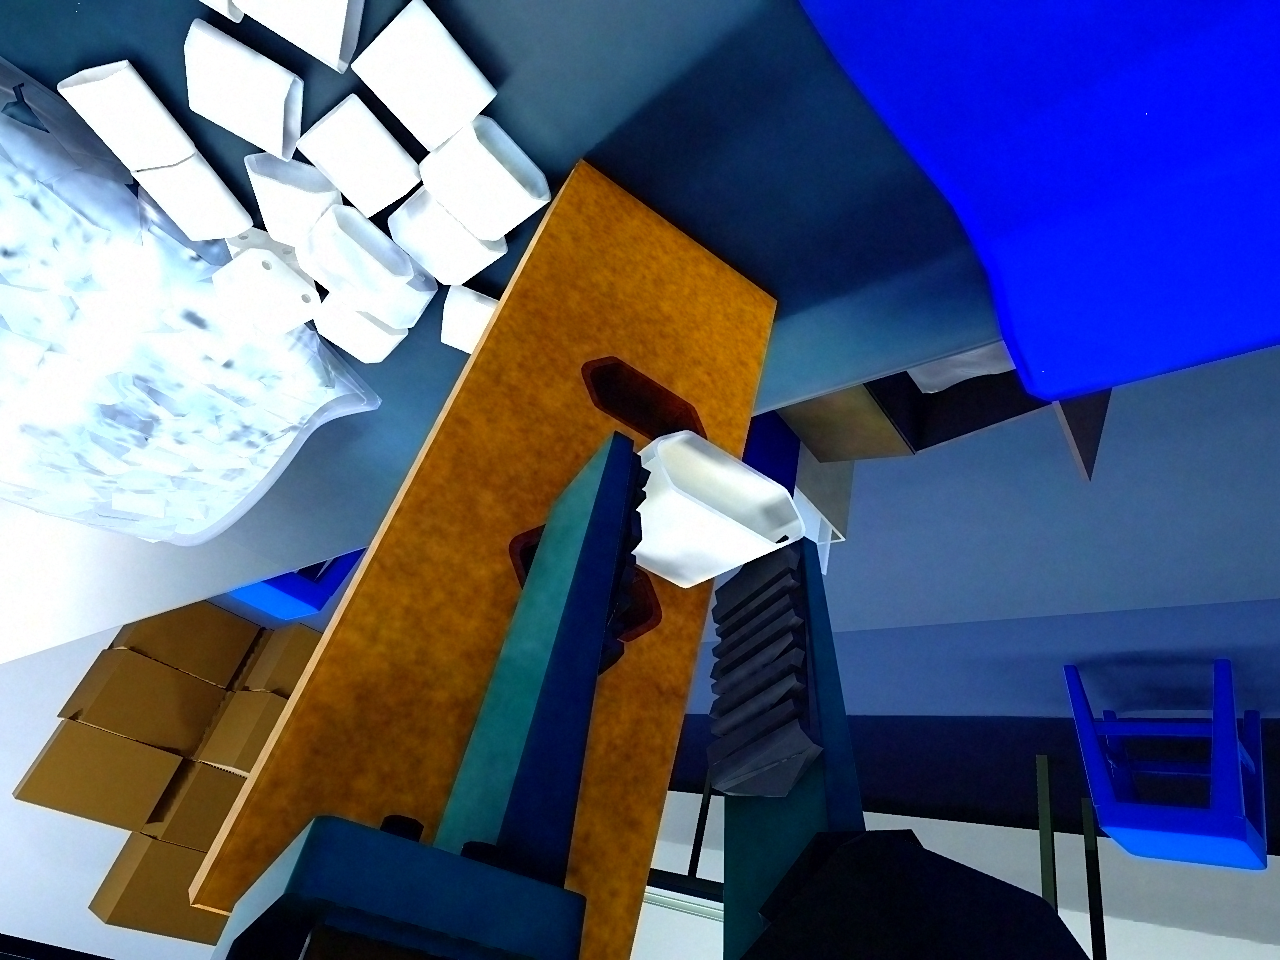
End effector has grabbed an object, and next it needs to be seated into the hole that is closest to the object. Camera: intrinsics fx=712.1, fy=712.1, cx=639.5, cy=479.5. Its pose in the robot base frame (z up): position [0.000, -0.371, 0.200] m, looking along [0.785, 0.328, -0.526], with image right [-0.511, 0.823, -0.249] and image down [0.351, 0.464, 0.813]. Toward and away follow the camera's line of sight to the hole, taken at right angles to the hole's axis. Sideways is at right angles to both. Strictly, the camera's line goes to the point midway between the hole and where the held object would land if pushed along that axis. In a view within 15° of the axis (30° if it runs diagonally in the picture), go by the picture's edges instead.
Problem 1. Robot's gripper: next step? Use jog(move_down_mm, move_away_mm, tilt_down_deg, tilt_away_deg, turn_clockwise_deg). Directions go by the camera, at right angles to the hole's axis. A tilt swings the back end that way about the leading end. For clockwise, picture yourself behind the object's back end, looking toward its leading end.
jog(2.5, -0.3, 1, 0, 0)
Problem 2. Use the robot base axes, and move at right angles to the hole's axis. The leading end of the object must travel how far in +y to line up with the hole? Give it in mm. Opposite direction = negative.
2
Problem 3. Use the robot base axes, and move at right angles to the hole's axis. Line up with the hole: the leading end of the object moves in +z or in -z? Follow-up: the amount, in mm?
2 mm +z
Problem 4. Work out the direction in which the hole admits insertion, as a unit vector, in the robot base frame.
[1.00, 0.00, 0.00]
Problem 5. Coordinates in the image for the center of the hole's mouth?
[588, 582]
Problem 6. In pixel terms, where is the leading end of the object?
[646, 539]
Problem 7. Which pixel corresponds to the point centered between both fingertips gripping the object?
[684, 527]
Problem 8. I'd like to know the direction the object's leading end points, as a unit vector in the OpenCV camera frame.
[-0.50, 0.36, 0.78]
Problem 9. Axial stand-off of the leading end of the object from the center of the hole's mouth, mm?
30 mm
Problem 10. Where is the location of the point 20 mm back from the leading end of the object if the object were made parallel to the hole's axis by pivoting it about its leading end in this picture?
[698, 510]
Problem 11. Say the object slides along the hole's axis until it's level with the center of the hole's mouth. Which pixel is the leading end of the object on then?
[585, 573]
